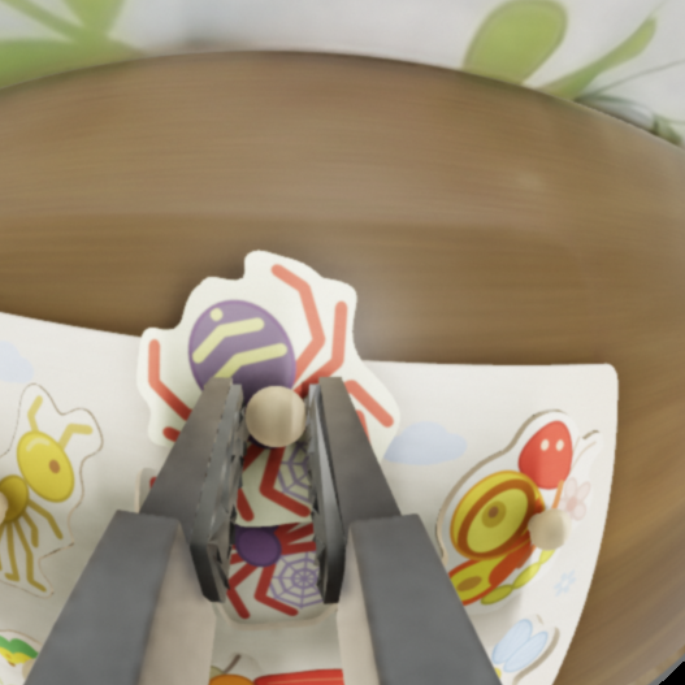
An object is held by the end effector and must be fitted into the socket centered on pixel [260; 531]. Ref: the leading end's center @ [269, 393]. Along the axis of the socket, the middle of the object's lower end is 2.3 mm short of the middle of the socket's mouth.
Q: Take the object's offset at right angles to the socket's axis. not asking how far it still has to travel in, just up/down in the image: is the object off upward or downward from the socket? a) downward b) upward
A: b

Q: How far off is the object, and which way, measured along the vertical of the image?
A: 35 mm toward the top

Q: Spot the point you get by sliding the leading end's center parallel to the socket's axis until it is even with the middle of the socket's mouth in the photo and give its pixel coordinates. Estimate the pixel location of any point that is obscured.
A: [270, 393]

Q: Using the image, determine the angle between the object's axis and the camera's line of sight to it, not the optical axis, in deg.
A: 6°

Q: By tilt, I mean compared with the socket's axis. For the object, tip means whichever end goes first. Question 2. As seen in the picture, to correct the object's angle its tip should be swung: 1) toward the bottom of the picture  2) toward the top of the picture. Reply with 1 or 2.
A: 1

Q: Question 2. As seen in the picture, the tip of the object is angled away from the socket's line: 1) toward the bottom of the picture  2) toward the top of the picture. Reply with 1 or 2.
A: 2

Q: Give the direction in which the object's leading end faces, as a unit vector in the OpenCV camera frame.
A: [-0.05, 0.21, 0.98]

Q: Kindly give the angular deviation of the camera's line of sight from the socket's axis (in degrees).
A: 24°

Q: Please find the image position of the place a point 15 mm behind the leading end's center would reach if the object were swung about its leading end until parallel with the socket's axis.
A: [268, 396]

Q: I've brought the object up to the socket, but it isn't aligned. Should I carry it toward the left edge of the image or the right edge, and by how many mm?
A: The left edge, 2 mm

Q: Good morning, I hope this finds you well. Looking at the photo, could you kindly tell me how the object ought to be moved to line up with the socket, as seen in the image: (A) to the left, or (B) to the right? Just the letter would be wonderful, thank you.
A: A
